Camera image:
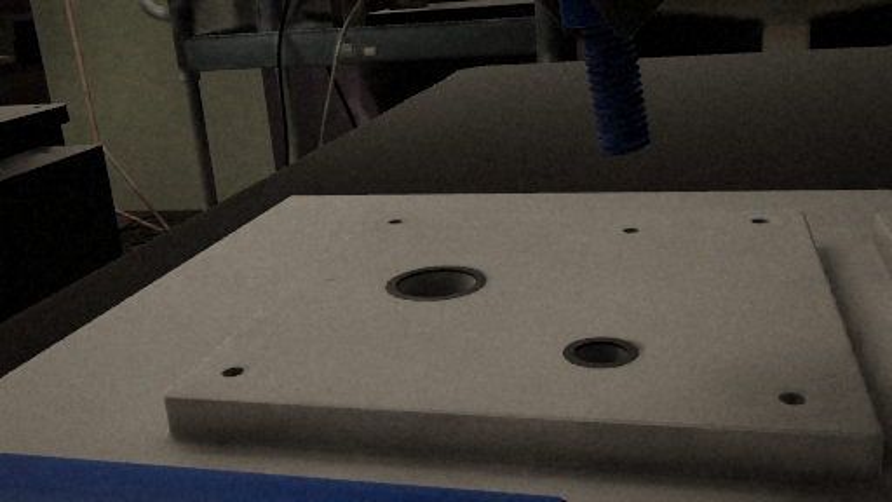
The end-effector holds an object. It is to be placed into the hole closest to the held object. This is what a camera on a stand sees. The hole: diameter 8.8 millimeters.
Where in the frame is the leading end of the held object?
(625, 148)

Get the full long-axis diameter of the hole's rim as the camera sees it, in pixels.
54 px

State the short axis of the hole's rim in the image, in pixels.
22 px

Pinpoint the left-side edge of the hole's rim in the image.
(573, 352)

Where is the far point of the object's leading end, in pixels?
(624, 142)

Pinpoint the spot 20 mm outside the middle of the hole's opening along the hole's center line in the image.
(597, 237)

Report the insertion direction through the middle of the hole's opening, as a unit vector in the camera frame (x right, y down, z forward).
[0.08, 0.95, 0.30]

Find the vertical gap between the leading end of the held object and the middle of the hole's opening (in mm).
34.0 mm

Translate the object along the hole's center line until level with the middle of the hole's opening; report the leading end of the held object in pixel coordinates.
(628, 347)

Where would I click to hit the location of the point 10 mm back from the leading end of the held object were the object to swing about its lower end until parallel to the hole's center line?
(623, 84)

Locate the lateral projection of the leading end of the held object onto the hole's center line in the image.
(594, 152)

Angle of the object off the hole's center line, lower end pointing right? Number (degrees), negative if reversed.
+7

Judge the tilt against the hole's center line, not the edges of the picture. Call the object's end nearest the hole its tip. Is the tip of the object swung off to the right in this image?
Yes.

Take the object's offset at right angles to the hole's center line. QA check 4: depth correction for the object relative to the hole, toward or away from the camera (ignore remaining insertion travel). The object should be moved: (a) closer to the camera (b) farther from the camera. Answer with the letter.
a
